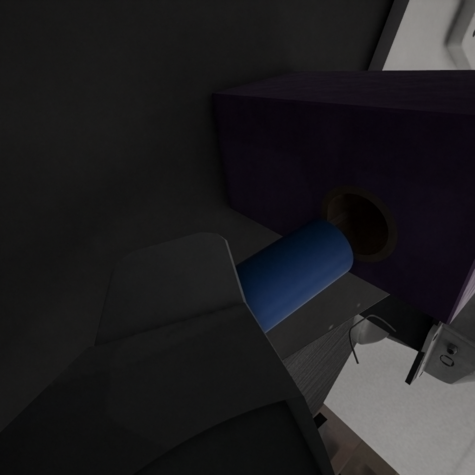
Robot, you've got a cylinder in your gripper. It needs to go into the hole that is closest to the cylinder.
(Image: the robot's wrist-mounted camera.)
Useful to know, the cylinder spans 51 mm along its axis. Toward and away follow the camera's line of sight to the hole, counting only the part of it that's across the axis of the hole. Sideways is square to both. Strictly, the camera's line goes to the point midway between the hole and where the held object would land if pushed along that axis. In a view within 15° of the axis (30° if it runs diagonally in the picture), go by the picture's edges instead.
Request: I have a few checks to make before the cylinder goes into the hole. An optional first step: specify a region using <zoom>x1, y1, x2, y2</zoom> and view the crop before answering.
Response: <zoom>220, 150, 410, 340</zoom>
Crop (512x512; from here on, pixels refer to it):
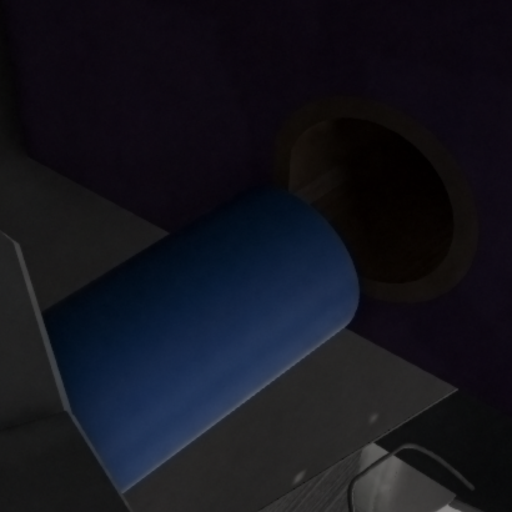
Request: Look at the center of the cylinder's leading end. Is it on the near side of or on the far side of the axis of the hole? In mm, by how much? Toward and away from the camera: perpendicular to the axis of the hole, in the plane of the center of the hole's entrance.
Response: far side, 3 mm
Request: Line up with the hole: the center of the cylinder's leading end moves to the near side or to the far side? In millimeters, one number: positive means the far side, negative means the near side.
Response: -3
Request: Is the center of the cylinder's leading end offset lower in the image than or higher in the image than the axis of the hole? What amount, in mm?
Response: 0 mm
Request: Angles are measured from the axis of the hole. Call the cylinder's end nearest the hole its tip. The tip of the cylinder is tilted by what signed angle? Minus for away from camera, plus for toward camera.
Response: +5°
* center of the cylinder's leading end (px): (293, 254)
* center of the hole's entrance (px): (363, 202)
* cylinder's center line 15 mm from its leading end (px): (169, 339)
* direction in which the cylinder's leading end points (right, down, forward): [0.81, -0.46, 0.36]
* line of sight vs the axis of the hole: 44 deg
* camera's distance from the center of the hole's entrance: 7.8 cm
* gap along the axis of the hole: 8 mm
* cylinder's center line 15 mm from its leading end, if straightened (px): (176, 336)
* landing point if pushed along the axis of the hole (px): (347, 217)
